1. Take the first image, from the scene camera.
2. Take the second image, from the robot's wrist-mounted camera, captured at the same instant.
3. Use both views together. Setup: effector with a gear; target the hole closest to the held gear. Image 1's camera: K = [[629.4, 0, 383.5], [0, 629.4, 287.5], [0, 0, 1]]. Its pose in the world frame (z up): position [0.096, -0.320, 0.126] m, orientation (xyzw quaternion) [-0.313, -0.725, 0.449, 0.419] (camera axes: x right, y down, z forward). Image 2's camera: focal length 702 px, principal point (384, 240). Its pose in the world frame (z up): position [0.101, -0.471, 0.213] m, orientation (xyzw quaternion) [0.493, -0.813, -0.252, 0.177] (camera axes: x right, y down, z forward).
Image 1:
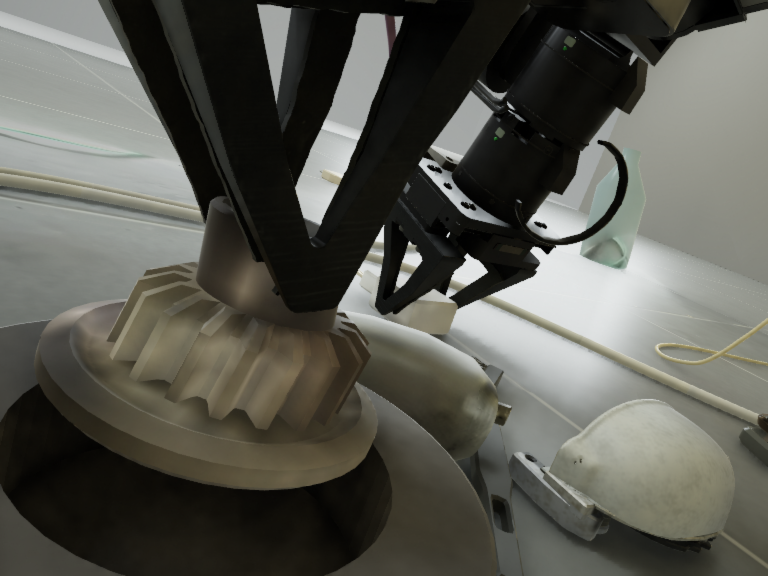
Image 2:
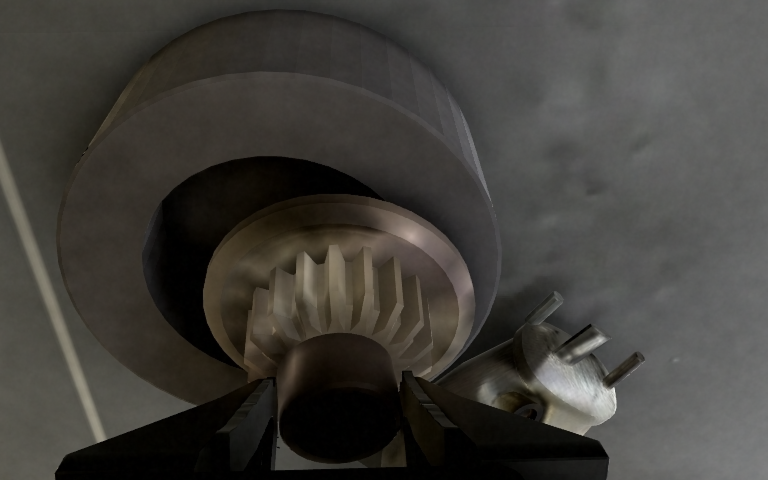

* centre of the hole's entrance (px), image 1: (215, 445)
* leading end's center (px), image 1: (217, 391)
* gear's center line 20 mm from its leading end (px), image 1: (244, 317)
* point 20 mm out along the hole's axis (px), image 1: (240, 364)
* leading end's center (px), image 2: (341, 299)
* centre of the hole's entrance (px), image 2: (284, 279)
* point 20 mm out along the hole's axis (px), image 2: (278, 325)
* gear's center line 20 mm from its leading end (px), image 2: (340, 350)
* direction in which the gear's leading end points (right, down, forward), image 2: [-0.04, -0.63, 0.77]
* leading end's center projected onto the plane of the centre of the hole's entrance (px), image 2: (341, 292)
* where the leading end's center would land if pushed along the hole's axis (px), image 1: (213, 404)

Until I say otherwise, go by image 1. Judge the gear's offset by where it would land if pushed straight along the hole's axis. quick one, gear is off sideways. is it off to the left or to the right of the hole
to the left

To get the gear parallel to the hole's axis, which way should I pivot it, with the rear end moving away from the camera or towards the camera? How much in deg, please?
1.6 degrees towards

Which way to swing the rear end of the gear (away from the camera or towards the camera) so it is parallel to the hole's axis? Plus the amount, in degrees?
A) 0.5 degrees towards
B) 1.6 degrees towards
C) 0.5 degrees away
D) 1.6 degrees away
B

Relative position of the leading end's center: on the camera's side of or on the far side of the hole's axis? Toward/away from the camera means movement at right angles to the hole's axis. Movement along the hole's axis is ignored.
far side

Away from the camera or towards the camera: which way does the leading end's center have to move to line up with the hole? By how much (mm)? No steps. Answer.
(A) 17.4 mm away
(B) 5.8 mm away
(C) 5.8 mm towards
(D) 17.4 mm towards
D

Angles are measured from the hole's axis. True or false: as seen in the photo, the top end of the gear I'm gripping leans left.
False

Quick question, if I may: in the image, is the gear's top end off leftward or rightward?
It is off 3.1° rightward.

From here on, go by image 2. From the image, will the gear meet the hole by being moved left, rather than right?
Yes

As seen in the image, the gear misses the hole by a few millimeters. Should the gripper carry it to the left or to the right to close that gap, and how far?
To the left, 17.3 mm

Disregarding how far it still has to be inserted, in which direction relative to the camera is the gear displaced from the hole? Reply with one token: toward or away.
away

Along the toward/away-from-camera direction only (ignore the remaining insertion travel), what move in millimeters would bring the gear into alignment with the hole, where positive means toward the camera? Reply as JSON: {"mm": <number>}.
{"mm": 3.6}
